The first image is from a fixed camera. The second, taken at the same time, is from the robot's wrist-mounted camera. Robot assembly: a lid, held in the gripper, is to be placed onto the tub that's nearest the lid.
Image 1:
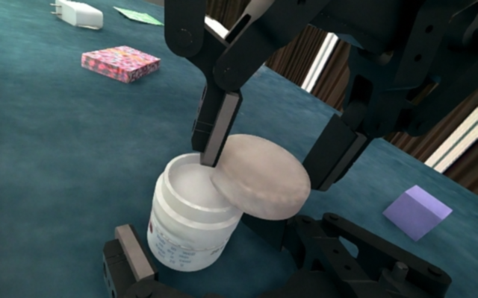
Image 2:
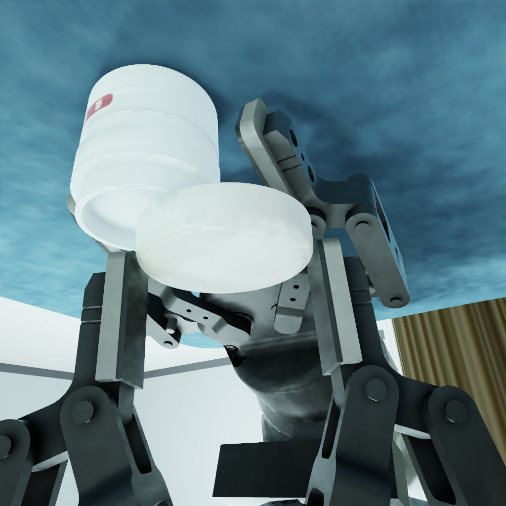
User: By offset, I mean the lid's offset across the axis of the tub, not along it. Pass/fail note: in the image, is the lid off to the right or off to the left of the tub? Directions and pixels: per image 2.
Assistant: Off to the right
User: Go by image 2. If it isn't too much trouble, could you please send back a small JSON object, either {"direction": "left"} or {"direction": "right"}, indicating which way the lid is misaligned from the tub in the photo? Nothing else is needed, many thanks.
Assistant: {"direction": "right"}
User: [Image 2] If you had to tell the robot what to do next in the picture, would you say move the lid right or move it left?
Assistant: I'd say move it left.
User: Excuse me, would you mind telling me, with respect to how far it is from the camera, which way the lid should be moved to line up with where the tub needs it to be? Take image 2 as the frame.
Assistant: Farther from the camera
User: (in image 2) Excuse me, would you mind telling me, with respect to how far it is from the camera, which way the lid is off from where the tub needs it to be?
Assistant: Too near the camera
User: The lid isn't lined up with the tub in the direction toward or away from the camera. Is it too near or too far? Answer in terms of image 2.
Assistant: Too near
